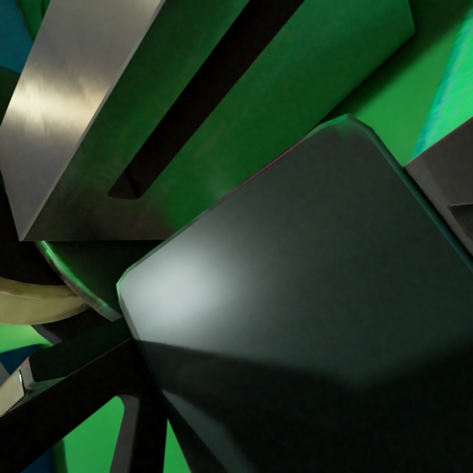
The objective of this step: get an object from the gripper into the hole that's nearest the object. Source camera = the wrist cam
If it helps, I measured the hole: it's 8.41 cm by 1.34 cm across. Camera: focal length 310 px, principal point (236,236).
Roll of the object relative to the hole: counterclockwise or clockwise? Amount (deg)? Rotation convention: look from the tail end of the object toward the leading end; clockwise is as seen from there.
12 deg clockwise

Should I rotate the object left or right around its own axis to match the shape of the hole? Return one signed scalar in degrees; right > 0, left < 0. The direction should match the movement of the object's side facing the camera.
-12

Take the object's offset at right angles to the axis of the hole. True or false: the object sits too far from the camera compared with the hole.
True

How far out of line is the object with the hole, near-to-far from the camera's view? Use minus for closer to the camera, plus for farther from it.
+3 mm

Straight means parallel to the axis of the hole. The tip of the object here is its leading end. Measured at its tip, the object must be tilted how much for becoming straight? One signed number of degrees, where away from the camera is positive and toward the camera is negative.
+5°

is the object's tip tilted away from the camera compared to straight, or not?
no

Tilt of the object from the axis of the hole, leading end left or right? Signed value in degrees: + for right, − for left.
-1
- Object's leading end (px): (216,206)
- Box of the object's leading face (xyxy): [114, 107, 340, 275]
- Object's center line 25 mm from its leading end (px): (263,290)
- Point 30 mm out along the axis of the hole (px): (242,189)
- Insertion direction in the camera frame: [-0.45, -0.83, 0.33]
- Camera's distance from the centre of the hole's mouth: 9.6 cm
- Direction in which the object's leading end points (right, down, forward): [-0.47, -0.85, 0.25]
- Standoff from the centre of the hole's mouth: 29 mm
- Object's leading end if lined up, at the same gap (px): (240,186)
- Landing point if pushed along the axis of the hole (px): (174,127)
